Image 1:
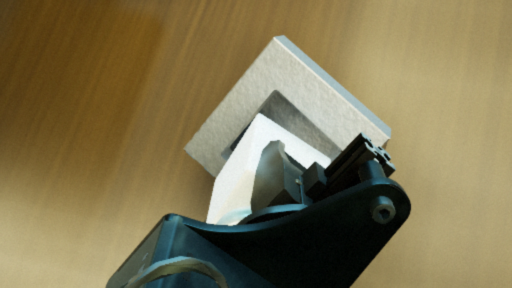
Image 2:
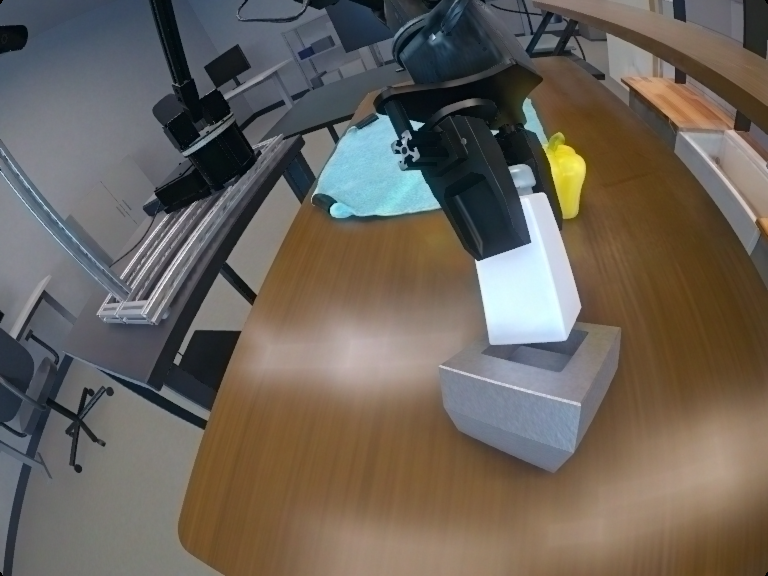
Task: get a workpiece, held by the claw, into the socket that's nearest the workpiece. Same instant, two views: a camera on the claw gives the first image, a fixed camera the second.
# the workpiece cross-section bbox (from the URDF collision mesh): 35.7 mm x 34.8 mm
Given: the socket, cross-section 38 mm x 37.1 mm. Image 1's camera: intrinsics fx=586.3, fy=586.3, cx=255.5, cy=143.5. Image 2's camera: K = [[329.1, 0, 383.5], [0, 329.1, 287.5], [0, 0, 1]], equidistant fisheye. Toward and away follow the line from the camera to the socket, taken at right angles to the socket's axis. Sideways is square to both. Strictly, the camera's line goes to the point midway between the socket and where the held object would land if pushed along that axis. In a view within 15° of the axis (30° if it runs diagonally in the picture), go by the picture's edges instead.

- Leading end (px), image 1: (272, 170)
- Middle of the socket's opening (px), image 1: (280, 153)
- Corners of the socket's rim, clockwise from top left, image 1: (275, 88), (345, 150), (284, 215), (218, 156)
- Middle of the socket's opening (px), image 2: (537, 342)
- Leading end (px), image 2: (538, 326)
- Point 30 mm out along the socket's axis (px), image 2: (534, 274)
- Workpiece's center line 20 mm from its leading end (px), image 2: (528, 283)
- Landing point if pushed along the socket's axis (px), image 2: (538, 336)
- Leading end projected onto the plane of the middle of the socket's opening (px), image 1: (274, 167)

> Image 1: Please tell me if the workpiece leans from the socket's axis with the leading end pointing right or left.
Left

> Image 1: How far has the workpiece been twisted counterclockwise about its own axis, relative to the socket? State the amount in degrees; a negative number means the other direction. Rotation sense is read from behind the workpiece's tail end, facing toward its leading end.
7

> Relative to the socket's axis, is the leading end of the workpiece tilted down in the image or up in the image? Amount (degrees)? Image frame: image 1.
5° up

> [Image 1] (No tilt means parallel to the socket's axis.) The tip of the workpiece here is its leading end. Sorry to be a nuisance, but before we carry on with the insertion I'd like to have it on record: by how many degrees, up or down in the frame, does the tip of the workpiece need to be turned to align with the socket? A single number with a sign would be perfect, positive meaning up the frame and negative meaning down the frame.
-5°

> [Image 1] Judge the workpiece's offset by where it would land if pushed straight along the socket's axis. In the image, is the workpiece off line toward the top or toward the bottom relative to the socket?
Toward the bottom

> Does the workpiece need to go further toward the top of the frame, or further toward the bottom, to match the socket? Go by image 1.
Further toward the top

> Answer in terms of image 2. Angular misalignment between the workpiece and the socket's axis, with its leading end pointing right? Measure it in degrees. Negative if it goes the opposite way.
10

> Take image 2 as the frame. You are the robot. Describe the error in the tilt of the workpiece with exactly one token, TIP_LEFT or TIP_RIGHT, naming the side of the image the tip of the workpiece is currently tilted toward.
TIP_RIGHT
